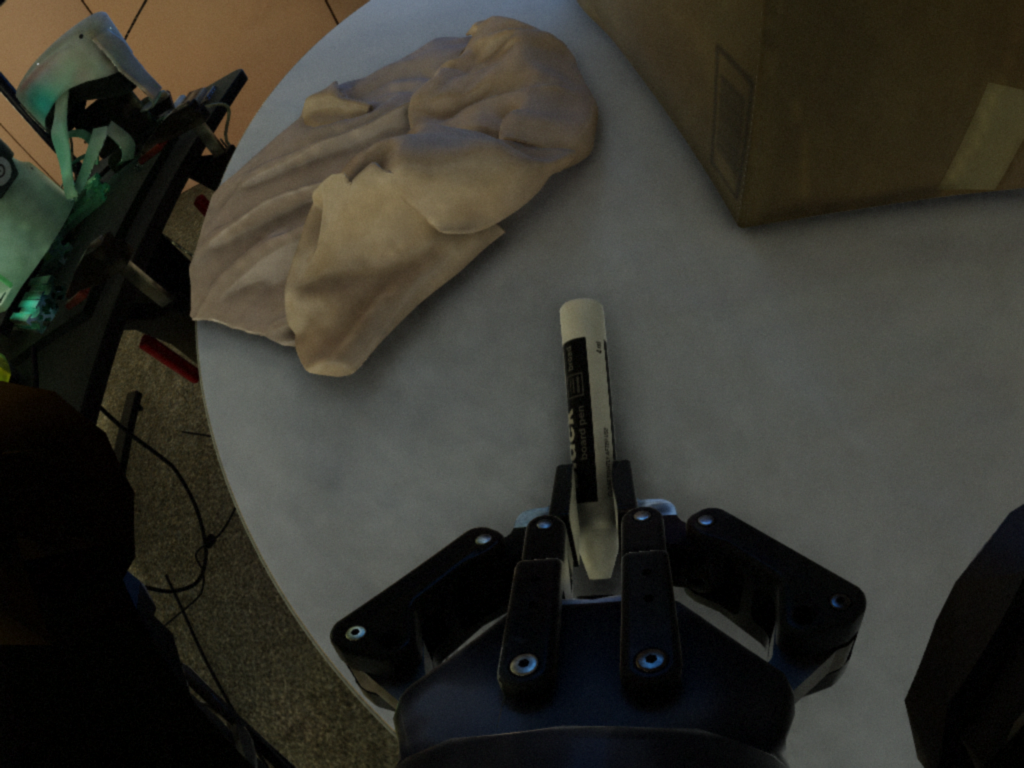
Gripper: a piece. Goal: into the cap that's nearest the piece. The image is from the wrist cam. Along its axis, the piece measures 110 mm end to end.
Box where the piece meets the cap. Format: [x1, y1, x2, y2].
[510, 450, 690, 630]
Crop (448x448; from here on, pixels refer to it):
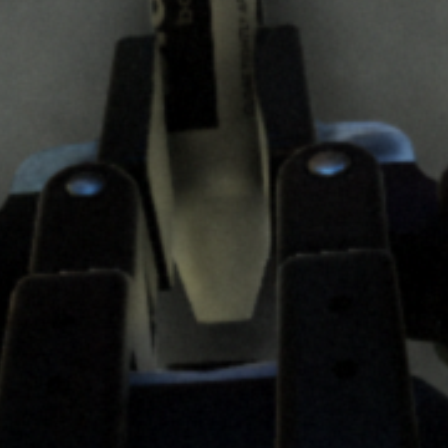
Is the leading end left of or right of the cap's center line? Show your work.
Leading end at (224, 319), cap at (213, 365)
Gap along the axis ≈ 6.8 mm
Pushed straight in, it lands at (225, 364)
Its miss has a component of 12.4 px right
Scale that way ≈ 6.71 px/mm
Offset = 12.4 / 6.71 = 1.8 mm
Answer: Right
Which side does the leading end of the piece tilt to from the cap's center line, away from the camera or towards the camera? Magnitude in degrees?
8 deg away
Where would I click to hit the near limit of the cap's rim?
(213, 363)
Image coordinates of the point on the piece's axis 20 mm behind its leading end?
(218, 188)
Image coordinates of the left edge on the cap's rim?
(165, 367)
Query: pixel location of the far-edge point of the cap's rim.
(213, 366)
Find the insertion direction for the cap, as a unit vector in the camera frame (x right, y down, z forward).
[0.00, 0.89, -0.45]
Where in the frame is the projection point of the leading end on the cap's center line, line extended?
(212, 321)
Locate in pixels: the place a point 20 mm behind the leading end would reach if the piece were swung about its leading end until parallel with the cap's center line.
(219, 190)
